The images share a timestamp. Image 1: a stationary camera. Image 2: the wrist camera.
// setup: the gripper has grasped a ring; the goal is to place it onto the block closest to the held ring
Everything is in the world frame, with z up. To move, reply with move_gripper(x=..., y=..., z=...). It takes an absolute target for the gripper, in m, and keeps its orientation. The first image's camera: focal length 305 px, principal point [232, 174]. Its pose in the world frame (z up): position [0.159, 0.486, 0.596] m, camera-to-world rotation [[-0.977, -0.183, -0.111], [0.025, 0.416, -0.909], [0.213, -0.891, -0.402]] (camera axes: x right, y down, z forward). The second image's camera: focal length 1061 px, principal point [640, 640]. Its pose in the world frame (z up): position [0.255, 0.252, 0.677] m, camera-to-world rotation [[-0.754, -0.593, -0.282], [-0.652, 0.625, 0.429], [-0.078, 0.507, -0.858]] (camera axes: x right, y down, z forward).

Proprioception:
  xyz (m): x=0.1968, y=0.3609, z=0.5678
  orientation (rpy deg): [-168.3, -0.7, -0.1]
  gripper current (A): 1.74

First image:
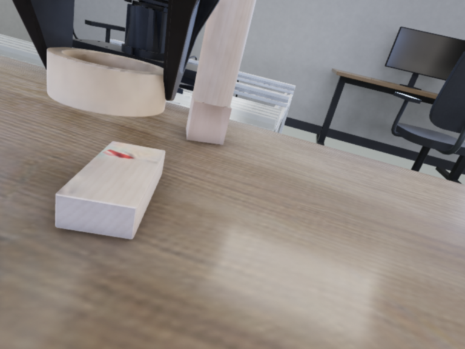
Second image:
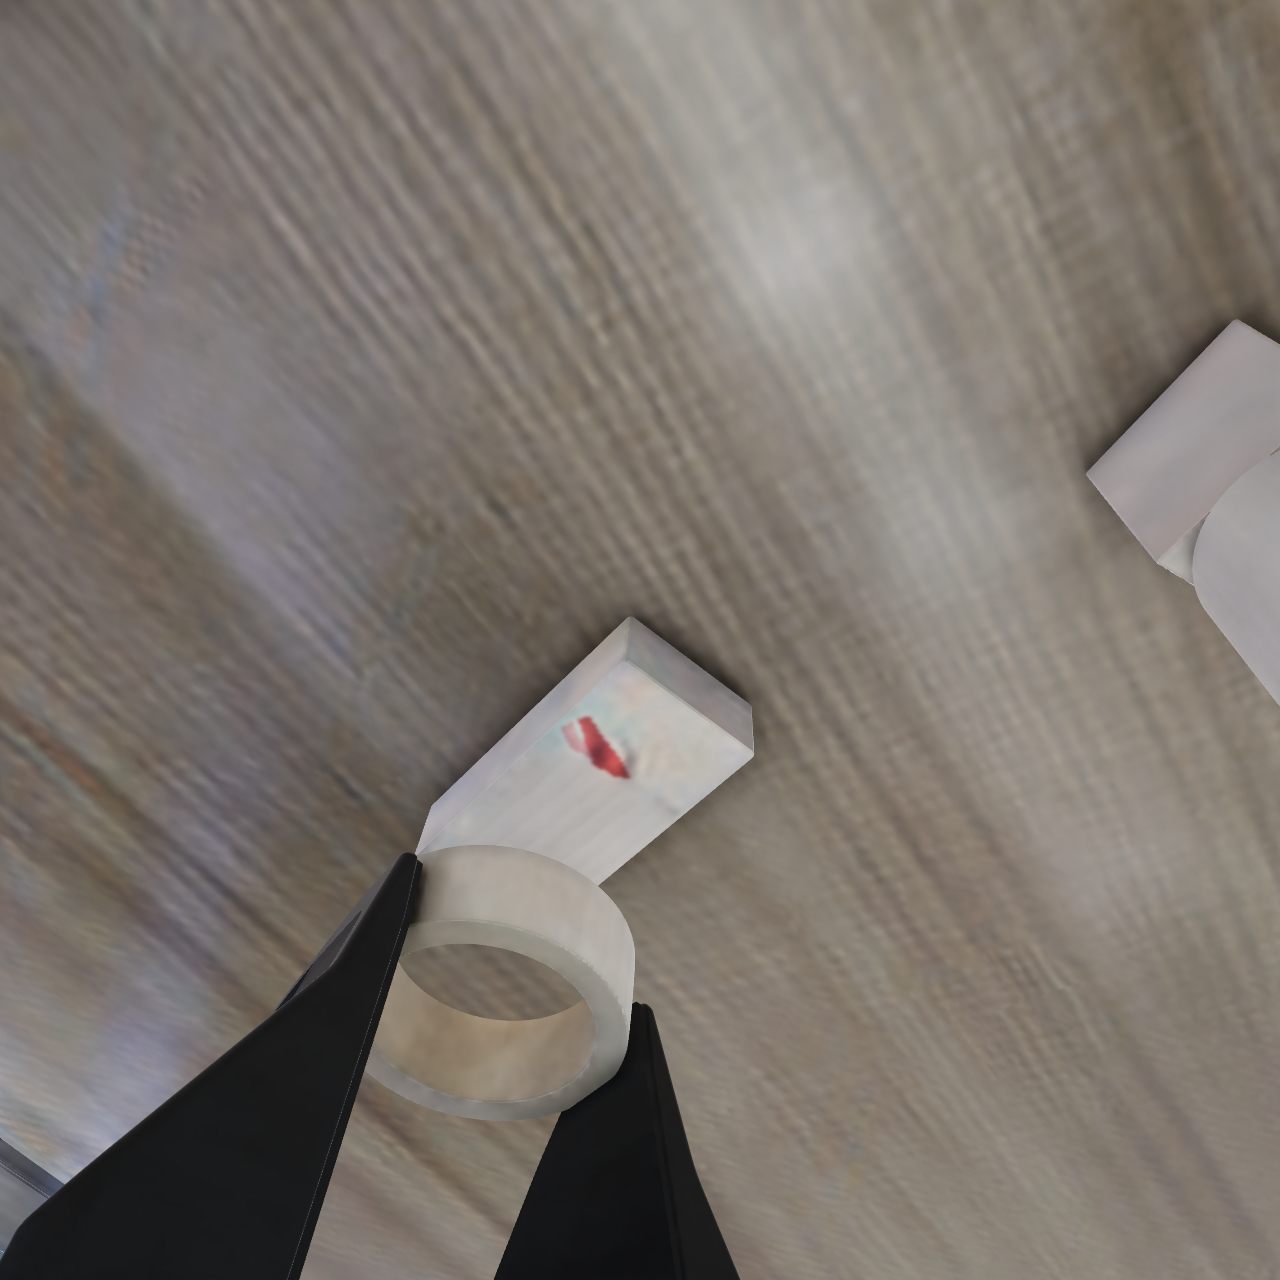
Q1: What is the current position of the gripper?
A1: x=0.1968, y=0.3609, z=0.5678
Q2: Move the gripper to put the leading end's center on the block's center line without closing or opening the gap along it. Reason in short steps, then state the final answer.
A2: Now at x=0.1968, y=0.3609, z=0.5678
Move by x=-0.0047, y=-0.0065, z=0.0000
x: 0.1968 - 0.0047 = 0.1921
y: 0.3609 - 0.0065 = 0.3544
z: 0.5678 + 0.0000 = 0.5678
Answer: move_gripper(x=0.1921, y=0.3544, z=0.5678)
